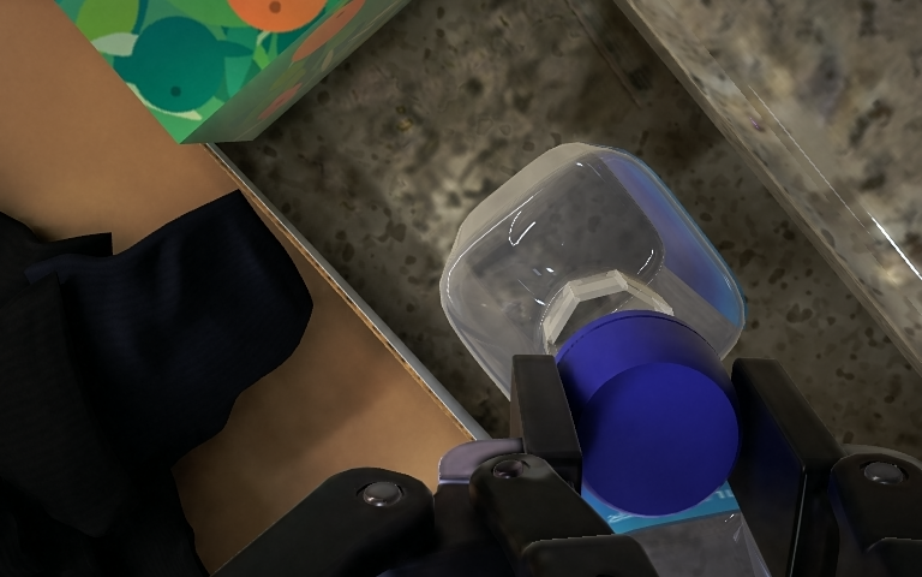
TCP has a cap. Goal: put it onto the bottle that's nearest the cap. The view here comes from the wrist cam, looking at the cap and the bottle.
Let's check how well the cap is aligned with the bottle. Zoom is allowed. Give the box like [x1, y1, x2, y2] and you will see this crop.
[460, 240, 780, 560]
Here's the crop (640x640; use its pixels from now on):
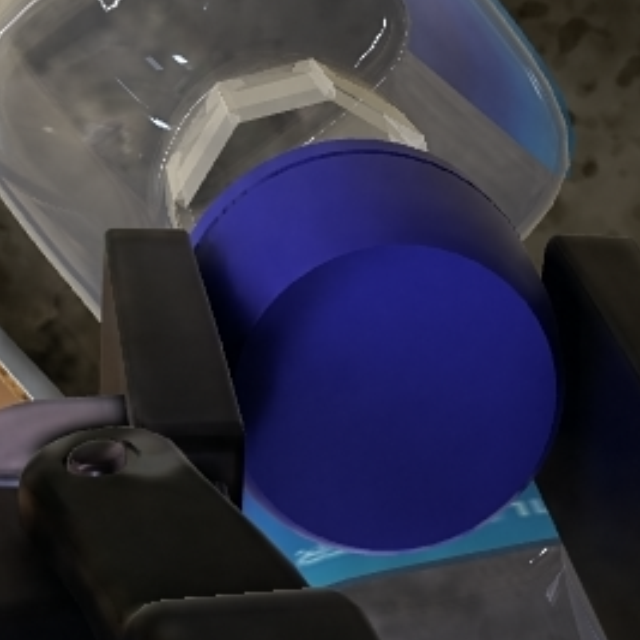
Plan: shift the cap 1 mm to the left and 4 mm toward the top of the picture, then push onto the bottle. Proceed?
No. Tilt the cap's rear end 2° to the left and 3° toward the top of the picture, pivoting on its leading end. Then make that move, and guide it straight on.
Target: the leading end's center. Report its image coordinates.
[347, 311]
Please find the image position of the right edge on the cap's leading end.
[528, 310]
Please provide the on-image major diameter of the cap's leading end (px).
365 px
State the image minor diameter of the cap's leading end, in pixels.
340 px
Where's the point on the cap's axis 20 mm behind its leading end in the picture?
[390, 393]
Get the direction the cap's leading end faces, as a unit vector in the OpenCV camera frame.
[0.00, -0.22, 0.98]
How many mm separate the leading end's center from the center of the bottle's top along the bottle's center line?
Unclear when looking along the axis: about 1 to 22 mm. A look from the side would settle it.
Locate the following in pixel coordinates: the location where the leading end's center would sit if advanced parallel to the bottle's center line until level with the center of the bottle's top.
[325, 265]
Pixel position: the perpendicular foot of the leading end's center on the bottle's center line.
[332, 262]
